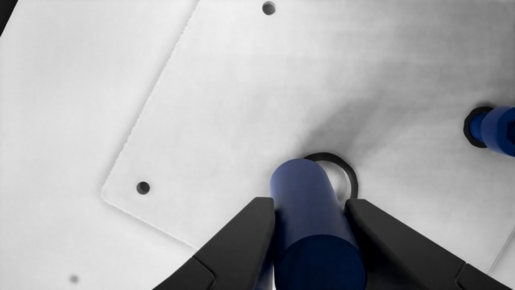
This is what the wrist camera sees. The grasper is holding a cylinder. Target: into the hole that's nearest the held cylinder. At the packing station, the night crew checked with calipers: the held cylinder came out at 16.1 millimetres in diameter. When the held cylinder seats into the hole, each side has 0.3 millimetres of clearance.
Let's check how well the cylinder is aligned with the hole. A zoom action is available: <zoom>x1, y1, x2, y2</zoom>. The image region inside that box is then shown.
<zoom>210, 50, 440, 280</zoom>
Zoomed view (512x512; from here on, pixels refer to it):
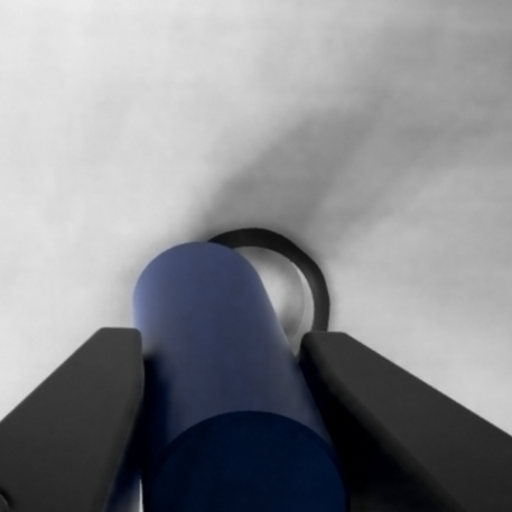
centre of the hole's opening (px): (248,312)
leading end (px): (198,305)
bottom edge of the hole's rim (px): (247,378)
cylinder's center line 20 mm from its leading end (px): (213,367)
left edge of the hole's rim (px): (181,312)
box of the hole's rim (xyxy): [182, 246, 315, 378]
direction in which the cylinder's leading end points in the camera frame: [0.01, -0.24, 0.97]
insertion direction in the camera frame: [-0.01, -0.10, 0.99]

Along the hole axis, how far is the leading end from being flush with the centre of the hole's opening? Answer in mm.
Hard to tell when looking along the axis: probably 4 to 20 mm. A side view would help.
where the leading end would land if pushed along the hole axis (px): (192,292)

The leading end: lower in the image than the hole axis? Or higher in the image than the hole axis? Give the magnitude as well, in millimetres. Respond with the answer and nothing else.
2.6 mm higher

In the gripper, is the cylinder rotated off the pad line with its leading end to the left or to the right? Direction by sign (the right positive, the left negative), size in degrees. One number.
0

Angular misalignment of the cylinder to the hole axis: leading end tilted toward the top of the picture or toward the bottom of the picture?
up

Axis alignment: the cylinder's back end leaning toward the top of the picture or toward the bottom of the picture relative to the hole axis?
down

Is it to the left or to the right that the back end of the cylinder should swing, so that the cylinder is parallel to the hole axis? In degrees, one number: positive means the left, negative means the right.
-1

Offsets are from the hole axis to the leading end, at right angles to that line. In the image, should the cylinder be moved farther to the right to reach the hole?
Yes
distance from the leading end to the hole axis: 7.7 mm
